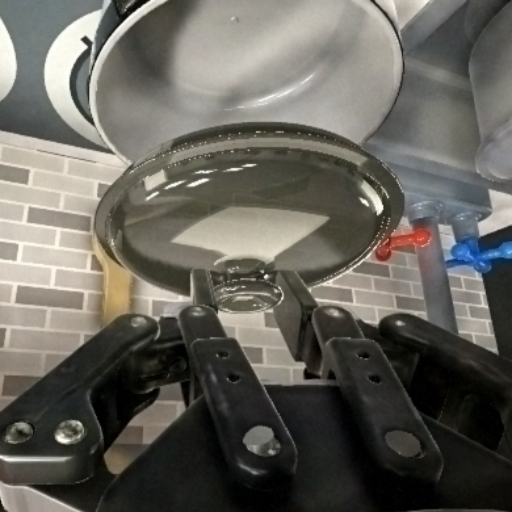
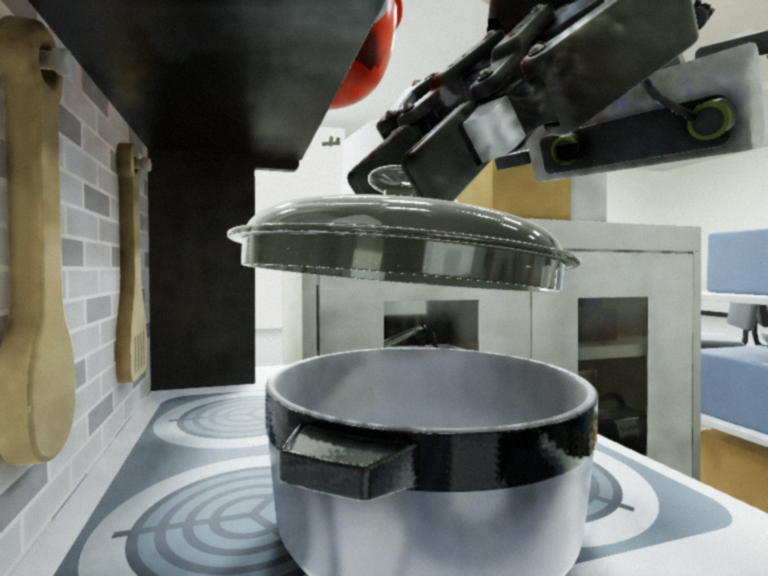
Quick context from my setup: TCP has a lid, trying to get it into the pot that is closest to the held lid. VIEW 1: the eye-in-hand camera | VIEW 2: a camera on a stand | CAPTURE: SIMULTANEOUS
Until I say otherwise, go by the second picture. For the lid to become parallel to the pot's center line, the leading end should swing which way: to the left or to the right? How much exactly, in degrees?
right, 5°
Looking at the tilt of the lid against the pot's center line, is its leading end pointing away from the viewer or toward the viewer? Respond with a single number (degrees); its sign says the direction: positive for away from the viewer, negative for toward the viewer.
-3
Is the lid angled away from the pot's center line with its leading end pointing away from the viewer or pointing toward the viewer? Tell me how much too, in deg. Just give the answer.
toward, 3°
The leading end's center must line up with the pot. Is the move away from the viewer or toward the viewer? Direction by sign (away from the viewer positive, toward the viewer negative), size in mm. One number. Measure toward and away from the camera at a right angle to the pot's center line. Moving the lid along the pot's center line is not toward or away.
12.1
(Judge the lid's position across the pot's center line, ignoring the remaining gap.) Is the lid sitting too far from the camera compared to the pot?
No
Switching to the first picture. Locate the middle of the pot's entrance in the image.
[237, 119]
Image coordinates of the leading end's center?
[240, 218]
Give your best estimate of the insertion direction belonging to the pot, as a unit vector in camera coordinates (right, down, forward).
[0.02, -0.95, 0.30]
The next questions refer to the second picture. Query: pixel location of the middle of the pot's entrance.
[425, 374]
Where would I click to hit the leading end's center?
[399, 279]
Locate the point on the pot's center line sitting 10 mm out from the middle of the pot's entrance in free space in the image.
[426, 349]
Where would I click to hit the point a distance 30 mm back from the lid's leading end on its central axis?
[406, 199]
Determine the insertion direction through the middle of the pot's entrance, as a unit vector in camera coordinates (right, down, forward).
[0.00, 1.00, 0.04]
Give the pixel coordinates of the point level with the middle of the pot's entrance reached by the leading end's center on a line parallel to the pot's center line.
[398, 381]
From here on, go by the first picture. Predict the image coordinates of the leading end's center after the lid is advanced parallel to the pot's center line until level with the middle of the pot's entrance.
[237, 142]
